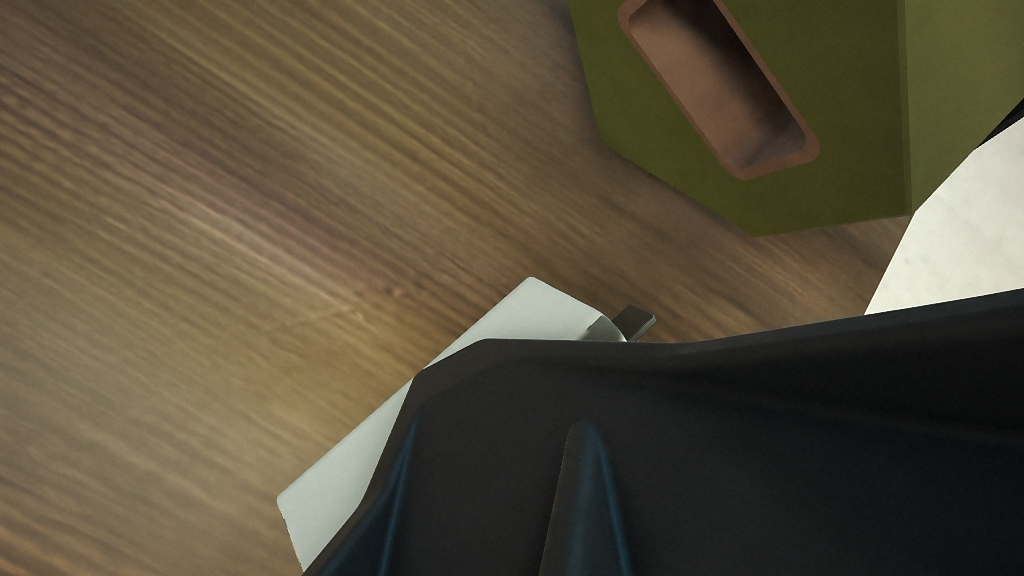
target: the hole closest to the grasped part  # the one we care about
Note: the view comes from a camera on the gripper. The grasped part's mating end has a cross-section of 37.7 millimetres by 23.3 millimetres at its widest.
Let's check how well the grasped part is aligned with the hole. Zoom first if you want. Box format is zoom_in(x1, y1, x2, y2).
zoom_in(474, 0, 1024, 550)
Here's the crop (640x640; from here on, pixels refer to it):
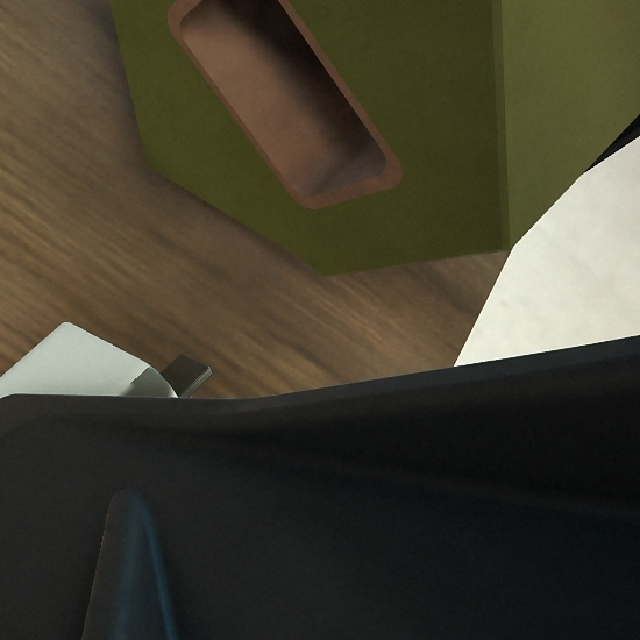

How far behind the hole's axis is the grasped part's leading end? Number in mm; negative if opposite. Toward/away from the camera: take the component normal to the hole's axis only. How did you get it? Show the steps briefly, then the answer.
Leading end at (216, 395), hole at (276, 93)
Gap along the axis ≈ 49.4 mm
Pushed straight in, it lands at (443, 172)
Its miss has a component of 62.0 px toward the viewer
Scale that way ≈ 4.37 px/mm
Offset = 62.0 / 4.37 = 14.2 mm
So: -14.2

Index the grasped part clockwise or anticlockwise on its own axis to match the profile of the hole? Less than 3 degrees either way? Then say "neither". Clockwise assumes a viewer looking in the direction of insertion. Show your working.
Across its leading end, its midline runs from (195, 358) to (235, 429)
Matched to the hole, that would run from (184, 355) to (247, 434)
So it's rolled about 22° clockwise
So: anticlockwise

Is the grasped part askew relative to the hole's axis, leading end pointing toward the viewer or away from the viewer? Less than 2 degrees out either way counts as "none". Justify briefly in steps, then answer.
If it were straight, the grasped part would be seen about 71° from end-on
It's seen about 72° from end-on
Its tail end leans 72 - 71 = 1° away from the viewer, so its leading end points toward the viewer
So: none
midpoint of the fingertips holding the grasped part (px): (59, 520)
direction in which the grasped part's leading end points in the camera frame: [0.74, -0.65, 0.20]
